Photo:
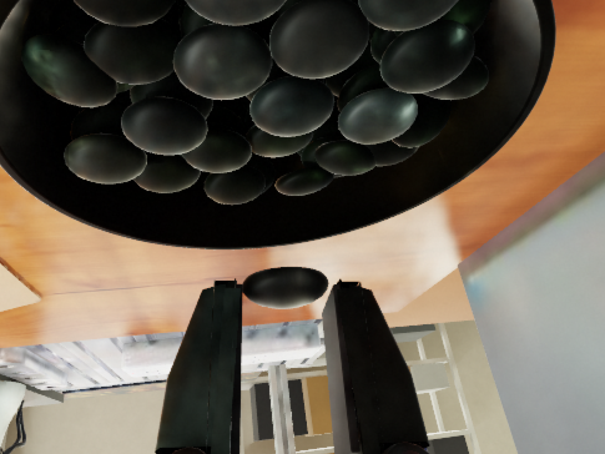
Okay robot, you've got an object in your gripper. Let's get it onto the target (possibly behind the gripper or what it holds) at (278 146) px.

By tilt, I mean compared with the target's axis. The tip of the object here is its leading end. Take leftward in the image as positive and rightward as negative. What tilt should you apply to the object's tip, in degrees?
4°
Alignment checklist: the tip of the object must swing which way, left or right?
left
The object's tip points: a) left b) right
b
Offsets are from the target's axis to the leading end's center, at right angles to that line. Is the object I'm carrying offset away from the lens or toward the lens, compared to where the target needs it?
It's offset toward the lens.
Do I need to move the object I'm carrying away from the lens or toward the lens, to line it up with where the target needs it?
I need to move it away from the lens.
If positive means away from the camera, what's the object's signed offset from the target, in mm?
-2.2 mm
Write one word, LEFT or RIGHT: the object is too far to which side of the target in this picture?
LEFT
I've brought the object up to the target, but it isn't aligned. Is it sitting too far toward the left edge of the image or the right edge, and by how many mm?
The left edge, 3.0 mm
